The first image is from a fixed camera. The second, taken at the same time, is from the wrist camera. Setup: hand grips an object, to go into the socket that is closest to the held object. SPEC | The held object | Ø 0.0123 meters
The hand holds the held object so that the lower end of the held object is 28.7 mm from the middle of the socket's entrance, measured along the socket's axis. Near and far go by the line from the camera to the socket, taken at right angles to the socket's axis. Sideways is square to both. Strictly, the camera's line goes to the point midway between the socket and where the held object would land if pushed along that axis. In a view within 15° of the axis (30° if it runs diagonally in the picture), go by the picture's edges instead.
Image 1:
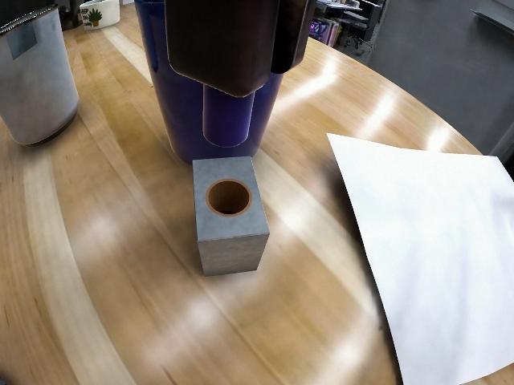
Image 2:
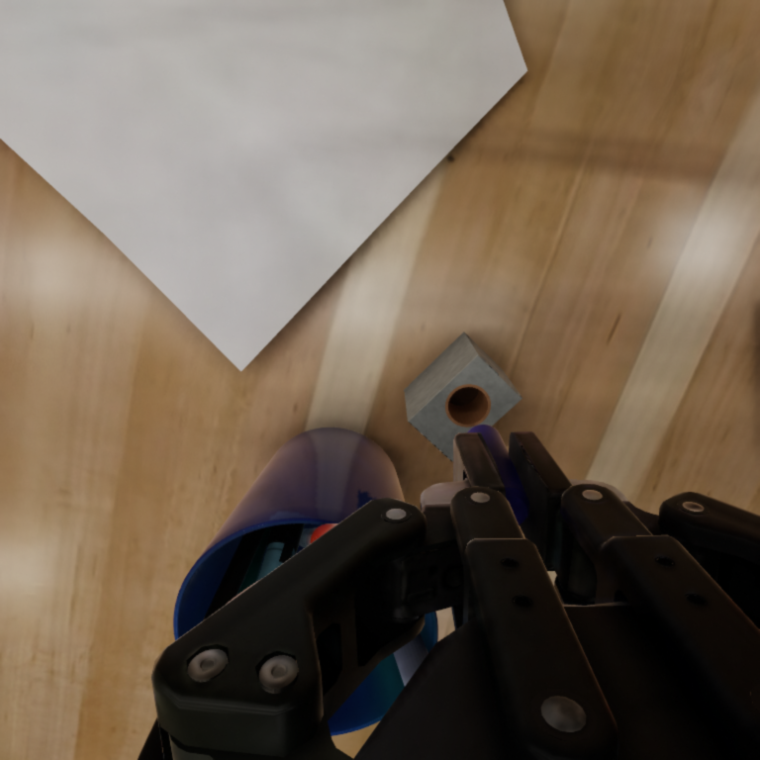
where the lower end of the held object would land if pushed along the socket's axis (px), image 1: (223, 195)
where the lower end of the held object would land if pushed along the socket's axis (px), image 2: (469, 410)
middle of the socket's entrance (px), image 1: (228, 196)

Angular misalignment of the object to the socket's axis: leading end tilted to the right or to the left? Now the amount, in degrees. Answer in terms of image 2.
right, 1°
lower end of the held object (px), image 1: (225, 133)
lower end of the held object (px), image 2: (482, 441)

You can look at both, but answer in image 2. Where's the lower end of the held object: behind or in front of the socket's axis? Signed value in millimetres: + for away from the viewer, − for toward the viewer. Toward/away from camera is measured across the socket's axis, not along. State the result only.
2.0
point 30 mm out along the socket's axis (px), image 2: (481, 437)
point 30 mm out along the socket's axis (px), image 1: (232, 131)
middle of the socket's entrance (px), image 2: (468, 405)
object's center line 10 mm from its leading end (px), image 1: (228, 102)
